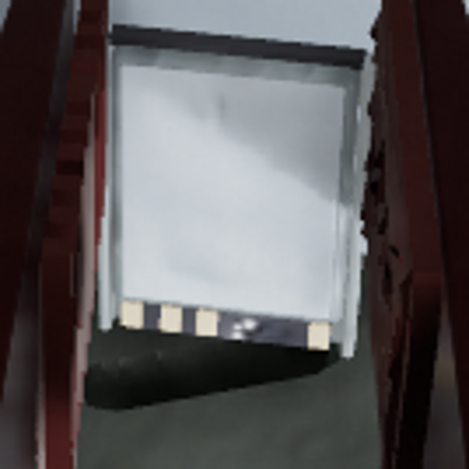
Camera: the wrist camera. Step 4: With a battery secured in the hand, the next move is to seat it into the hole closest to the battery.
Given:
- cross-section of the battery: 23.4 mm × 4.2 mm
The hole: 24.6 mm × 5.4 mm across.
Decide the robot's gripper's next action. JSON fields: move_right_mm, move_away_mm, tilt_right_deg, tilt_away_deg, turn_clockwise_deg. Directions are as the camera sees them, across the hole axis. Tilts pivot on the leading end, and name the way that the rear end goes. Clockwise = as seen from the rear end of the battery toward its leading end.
{"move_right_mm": -1.5, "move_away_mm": 0.3, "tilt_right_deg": -1, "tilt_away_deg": -26, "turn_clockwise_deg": -21}
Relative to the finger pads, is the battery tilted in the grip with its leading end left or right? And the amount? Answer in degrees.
1° right
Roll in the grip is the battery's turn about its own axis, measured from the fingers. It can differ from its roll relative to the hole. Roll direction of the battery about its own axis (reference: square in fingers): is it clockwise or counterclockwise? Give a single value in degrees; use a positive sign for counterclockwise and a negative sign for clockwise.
-8
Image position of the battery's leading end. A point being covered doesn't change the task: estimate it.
[227, 335]
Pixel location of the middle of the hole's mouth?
[211, 367]
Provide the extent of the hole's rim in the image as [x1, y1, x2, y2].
[79, 323, 340, 410]
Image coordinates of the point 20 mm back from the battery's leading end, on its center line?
[233, 154]
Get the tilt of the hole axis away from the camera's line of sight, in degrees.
25
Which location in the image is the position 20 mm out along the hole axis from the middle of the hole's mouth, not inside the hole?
[211, 269]
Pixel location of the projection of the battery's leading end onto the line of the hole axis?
[211, 333]
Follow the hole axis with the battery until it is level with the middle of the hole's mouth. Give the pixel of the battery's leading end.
[227, 370]
